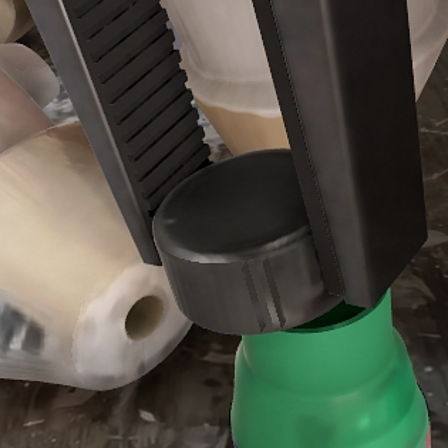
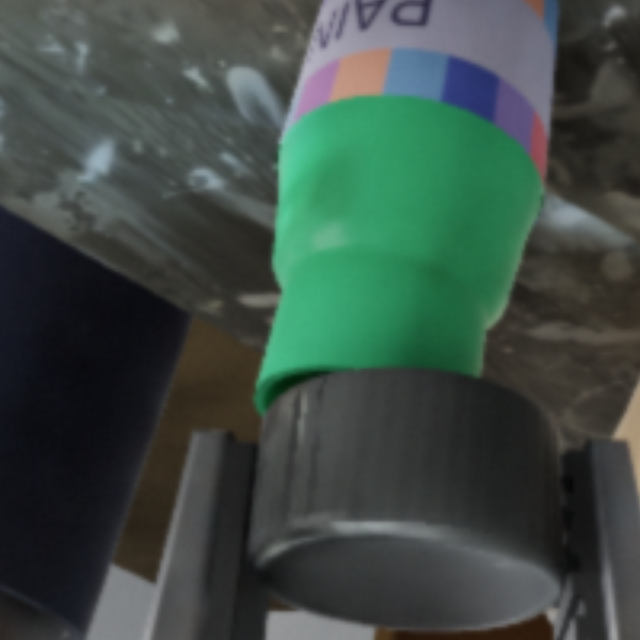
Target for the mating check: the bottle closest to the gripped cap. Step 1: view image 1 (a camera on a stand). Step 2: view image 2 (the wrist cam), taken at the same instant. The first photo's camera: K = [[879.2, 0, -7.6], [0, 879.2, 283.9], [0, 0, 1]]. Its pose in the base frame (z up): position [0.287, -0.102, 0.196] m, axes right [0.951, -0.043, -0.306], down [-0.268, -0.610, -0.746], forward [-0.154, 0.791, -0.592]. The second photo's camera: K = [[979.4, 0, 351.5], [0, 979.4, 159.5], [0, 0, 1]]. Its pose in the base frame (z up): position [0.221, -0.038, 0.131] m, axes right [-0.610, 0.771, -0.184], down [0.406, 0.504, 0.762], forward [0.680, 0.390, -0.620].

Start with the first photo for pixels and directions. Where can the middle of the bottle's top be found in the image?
(308, 281)

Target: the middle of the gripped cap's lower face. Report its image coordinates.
(265, 273)

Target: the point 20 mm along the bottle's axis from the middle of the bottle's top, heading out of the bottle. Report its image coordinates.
(298, 196)

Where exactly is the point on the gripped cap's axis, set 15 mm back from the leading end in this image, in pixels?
(247, 209)

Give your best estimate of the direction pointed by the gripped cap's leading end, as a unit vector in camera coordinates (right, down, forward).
[0.38, 0.77, 0.51]

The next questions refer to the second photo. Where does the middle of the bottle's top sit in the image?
(362, 421)

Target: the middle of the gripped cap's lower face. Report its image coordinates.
(410, 437)

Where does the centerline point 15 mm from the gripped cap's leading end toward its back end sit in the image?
(405, 565)

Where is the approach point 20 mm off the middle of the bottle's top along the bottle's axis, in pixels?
(330, 584)

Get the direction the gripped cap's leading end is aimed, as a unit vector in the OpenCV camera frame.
[0.07, -0.76, 0.64]

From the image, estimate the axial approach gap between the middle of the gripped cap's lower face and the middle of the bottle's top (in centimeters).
0.28 cm

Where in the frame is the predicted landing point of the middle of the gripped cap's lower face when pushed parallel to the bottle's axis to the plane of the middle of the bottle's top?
(413, 415)

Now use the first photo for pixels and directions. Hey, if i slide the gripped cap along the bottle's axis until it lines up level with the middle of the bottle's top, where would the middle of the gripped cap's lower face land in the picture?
(267, 283)

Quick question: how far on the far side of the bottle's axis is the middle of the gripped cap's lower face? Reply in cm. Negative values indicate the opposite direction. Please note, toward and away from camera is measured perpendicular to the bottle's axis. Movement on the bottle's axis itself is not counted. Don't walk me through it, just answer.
+0.09

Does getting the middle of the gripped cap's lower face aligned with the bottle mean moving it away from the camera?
No

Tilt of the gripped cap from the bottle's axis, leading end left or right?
Right

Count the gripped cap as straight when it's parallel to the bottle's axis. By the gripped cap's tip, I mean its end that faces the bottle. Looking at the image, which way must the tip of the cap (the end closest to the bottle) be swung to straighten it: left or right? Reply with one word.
left

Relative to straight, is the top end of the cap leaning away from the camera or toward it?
It leans 3 degrees away from the camera.

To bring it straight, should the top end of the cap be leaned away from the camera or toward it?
Lean it 3 degrees toward the camera.
